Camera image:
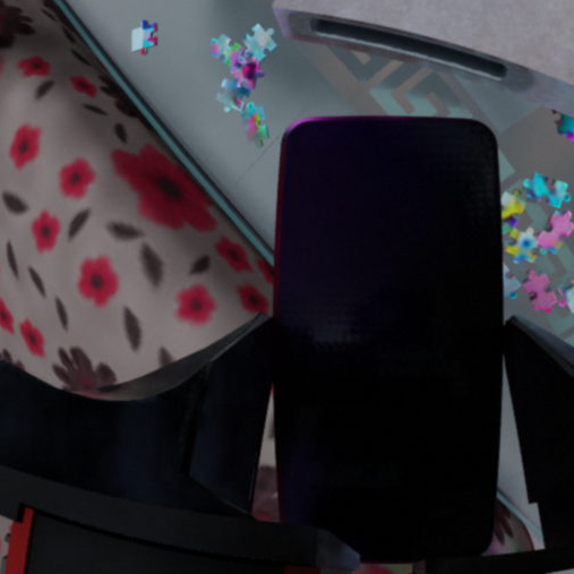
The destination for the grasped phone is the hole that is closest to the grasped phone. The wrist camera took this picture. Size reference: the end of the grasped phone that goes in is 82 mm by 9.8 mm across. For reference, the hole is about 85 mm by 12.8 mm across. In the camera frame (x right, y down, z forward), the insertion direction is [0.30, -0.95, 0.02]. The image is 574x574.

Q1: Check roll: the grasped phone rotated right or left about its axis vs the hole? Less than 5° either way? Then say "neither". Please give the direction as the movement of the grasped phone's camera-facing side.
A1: neither
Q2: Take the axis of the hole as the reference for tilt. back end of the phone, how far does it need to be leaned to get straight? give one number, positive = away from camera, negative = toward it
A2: +4°
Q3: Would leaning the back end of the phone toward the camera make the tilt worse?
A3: Yes
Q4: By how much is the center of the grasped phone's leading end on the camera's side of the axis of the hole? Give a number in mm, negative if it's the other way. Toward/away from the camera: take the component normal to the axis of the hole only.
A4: +0.9
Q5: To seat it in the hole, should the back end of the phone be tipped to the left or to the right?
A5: left
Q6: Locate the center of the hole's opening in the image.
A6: (406, 45)
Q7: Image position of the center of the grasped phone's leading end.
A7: (390, 118)
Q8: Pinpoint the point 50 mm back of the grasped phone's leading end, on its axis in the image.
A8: (388, 245)
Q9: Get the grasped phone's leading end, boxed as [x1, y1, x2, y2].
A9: [300, 113, 481, 125]
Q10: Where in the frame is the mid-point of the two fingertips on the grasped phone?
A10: (388, 312)
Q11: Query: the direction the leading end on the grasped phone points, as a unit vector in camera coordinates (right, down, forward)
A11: [0.01, -1.00, 0.04]
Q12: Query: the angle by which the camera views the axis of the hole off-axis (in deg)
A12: 56°
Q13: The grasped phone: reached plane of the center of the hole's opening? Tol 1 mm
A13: No
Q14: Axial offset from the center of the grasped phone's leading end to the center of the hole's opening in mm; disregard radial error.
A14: 35.5 mm
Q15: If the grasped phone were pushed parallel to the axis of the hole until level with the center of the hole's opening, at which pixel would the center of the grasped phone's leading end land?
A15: (416, 47)
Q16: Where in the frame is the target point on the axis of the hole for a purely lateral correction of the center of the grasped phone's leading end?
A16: (379, 115)
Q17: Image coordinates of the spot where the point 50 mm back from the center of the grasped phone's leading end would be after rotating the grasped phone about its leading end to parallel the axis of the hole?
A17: (348, 239)
